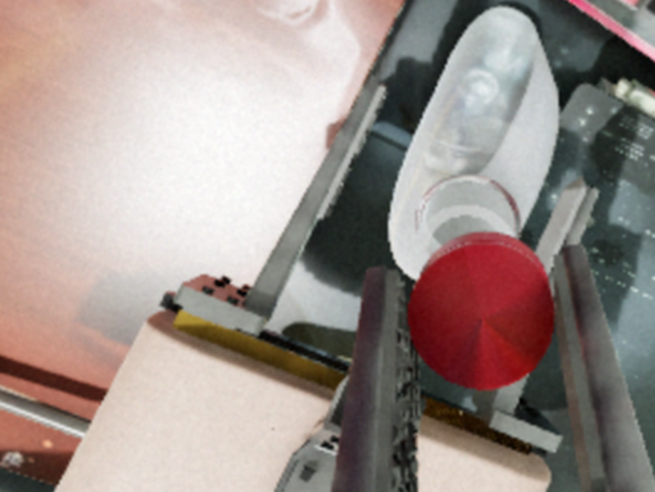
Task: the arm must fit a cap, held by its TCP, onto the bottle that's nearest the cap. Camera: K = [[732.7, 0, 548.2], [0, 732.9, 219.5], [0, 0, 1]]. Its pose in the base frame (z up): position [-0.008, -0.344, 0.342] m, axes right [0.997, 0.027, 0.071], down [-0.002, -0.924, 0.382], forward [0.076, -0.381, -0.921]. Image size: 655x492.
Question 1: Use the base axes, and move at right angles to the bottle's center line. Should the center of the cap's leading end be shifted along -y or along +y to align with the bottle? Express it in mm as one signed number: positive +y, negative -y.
0.3
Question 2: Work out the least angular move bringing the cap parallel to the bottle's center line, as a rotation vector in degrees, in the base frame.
[16, 1, 0]
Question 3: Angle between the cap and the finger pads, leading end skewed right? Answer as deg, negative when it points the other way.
1
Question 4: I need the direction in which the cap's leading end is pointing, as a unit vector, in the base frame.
[0.01, -0.28, -0.96]
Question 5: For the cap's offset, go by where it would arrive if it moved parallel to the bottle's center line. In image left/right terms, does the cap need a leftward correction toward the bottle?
Yes
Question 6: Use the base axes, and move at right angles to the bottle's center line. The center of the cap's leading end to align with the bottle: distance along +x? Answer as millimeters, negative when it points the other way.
-4.8
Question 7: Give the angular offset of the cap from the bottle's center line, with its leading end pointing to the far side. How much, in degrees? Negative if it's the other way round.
16
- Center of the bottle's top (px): (466, 250)
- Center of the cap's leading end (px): (484, 299)
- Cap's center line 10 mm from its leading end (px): (483, 309)
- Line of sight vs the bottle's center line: 25°
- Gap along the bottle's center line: 24.9 mm
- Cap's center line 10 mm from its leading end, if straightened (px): (484, 322)
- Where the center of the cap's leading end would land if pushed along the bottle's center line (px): (485, 251)
